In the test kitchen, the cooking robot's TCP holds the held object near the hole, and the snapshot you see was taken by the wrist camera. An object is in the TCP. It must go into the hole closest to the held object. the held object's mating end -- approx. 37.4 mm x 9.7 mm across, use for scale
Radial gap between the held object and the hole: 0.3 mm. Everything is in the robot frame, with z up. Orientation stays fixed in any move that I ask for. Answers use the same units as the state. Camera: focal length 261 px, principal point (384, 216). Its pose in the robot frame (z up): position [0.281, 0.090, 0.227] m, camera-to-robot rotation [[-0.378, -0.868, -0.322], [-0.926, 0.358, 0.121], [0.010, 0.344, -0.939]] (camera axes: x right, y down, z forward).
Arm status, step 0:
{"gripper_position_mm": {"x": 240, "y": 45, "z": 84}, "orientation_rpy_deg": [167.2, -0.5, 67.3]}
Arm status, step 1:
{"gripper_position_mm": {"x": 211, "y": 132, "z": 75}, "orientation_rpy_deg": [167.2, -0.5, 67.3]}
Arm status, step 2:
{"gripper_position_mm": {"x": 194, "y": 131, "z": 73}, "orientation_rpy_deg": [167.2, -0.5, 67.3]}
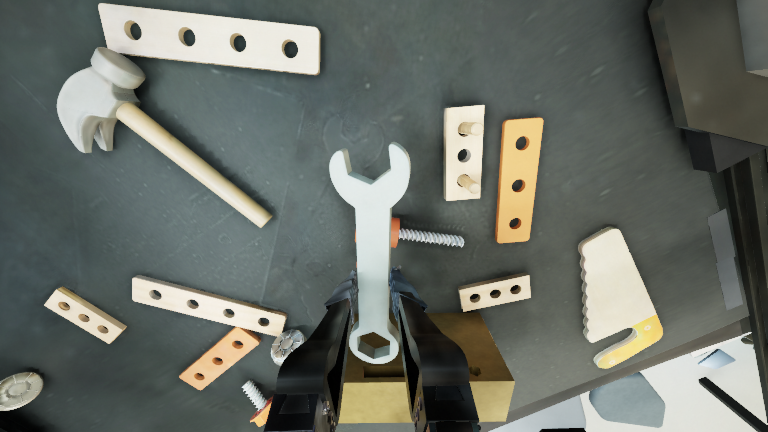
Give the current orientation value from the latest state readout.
[167.2, -0.5, 67.3]
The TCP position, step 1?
{"x": 211, "y": 132, "z": 75}
